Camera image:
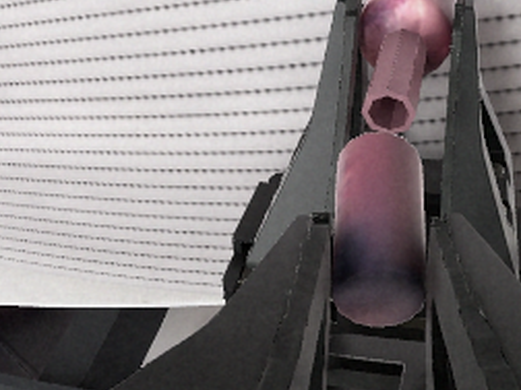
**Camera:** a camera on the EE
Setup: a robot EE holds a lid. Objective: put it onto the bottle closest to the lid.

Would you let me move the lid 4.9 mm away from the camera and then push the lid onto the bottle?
Not yet. Tilt the lid's rear end 8 degrees left and 3 degrees away from the camera, pivoting on its leading end. Then make that move, and slide it straight on.
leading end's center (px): (379, 164)
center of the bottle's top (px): (388, 113)
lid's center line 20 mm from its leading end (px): (379, 238)
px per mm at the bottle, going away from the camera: 3.6
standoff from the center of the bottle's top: 23.5 mm
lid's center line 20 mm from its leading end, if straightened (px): (362, 239)
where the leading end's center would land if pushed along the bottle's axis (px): (394, 96)
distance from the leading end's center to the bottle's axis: 4.9 mm
